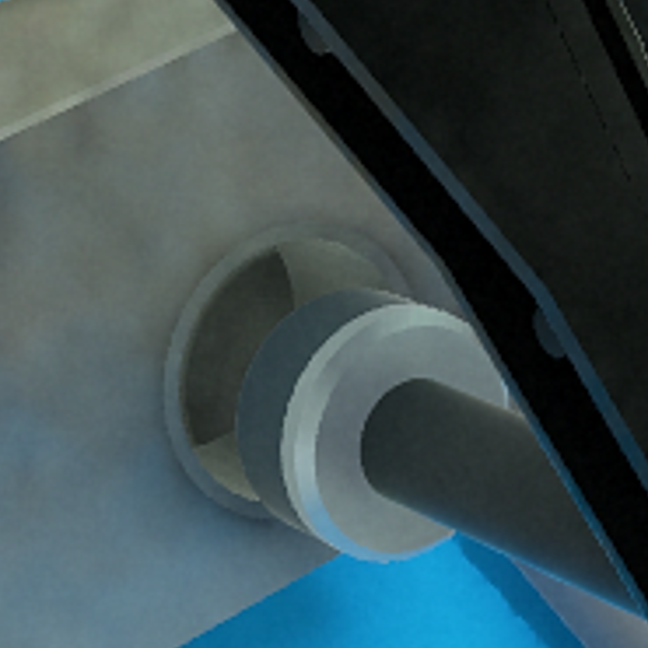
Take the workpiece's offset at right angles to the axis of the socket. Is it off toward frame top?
No
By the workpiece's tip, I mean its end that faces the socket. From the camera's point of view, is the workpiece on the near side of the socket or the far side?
The far side.
